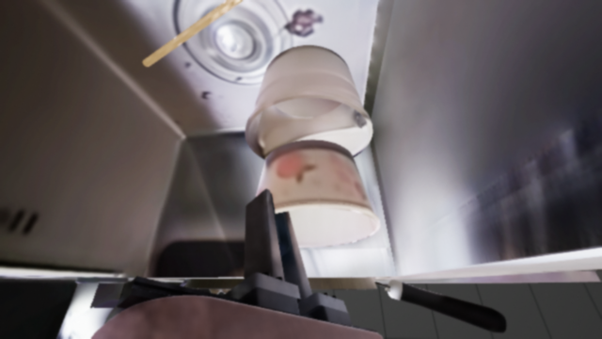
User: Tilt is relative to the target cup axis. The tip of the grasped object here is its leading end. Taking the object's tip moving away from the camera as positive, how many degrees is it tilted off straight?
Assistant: 5°

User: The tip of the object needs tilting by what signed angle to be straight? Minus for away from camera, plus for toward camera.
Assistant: +5°

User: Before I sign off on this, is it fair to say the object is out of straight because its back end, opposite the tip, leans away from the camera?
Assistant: No

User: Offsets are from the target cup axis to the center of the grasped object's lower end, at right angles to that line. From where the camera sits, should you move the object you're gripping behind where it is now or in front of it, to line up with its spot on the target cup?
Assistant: In front

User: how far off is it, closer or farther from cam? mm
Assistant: farther, 8 mm

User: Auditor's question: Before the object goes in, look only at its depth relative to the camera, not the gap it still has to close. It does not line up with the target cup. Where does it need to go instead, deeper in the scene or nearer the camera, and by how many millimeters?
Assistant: Nearer the camera, 8 mm
